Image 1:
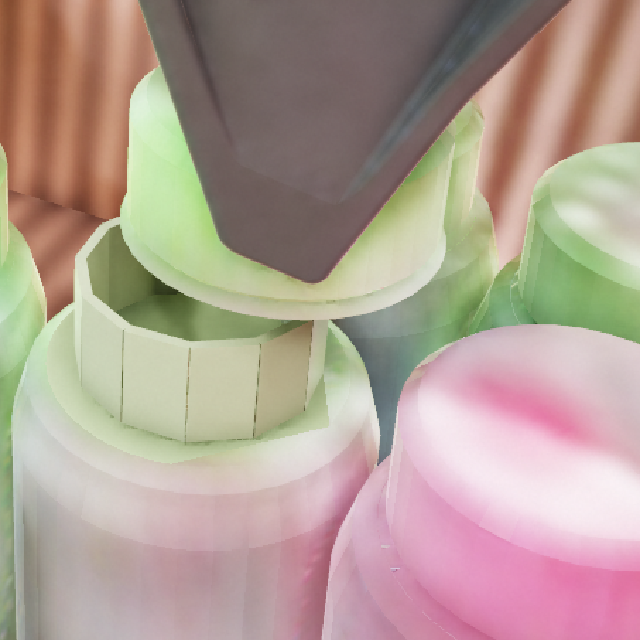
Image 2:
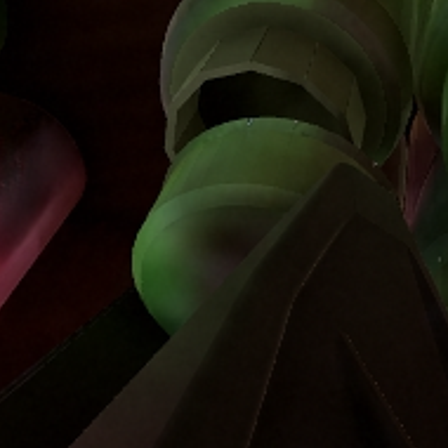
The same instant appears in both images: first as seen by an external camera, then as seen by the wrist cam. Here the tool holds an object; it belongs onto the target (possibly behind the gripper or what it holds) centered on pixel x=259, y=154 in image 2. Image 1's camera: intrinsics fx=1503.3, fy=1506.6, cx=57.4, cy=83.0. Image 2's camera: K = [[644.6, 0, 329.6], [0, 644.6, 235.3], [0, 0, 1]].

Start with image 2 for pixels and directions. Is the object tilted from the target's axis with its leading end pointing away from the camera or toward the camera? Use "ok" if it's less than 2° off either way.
ok
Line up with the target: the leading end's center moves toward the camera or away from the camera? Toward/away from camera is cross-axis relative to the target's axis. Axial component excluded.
Toward
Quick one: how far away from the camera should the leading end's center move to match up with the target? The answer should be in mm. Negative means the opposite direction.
-6
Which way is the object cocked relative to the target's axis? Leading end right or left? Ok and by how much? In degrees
Left, 0.5°
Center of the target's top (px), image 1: (201, 269)
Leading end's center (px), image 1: (281, 222)
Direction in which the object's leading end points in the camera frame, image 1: [0.00, 0.88, 0.47]
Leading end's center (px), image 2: (281, 225)
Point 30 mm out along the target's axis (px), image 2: (208, 280)
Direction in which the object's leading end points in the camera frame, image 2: [0.12, -0.63, 0.76]
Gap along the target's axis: 8 mm
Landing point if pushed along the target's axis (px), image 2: (290, 196)
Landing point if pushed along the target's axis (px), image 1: (276, 277)
